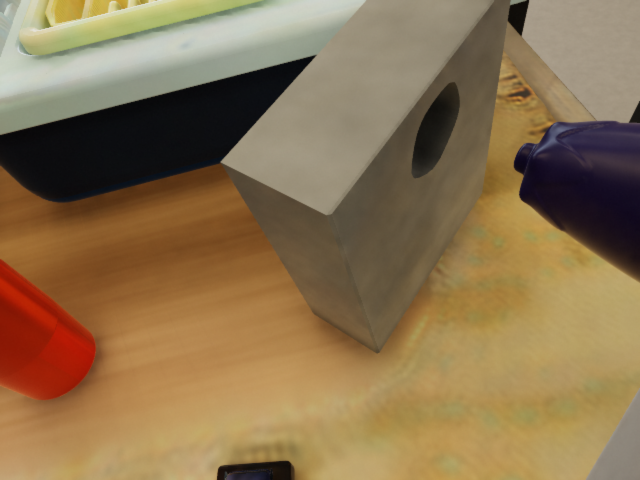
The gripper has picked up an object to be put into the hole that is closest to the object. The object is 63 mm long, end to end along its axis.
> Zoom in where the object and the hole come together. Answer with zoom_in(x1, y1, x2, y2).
zoom_in(300, 0, 640, 340)
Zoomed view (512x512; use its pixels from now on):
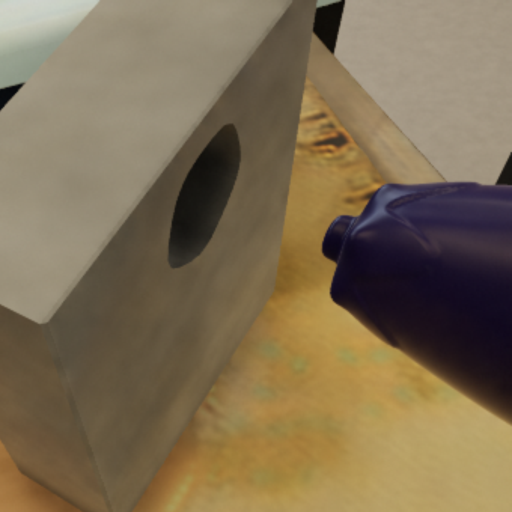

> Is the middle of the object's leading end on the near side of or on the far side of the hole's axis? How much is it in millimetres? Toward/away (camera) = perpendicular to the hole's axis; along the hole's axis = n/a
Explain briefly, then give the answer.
Leading end at [327, 233], hole at [205, 200]
Gap along the axis ≈ 21.5 mm
Pushed straight in, it lands at [206, 191]
Its miss has a component of 2.5 px to the near side
Scale that way ≈ 1.88 px/mm
Offset = 2.5 / 1.88 = 1.3 mm
Answer: 1.3 mm to the near side

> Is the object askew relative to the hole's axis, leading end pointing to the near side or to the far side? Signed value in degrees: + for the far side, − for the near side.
3

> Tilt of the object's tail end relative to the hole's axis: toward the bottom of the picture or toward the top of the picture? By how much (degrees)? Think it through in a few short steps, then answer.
Leading end at [327, 233]
20 mm back along its center line: [461, 277]
If it were straight, that would be at [459, 280]
The difference has a component of 2.6 px toward the top of the picture
At about 7.21 px/mm, that's 2.6 / 7.21 = 0.4 mm
Its tail end leans asin(0.4 / 20) = 1° that way, so its leading end points toward the bottom of the picture
Answer: 1 deg up
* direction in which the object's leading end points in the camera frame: [-0.77, -0.41, 0.49]
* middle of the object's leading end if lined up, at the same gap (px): [324, 242]
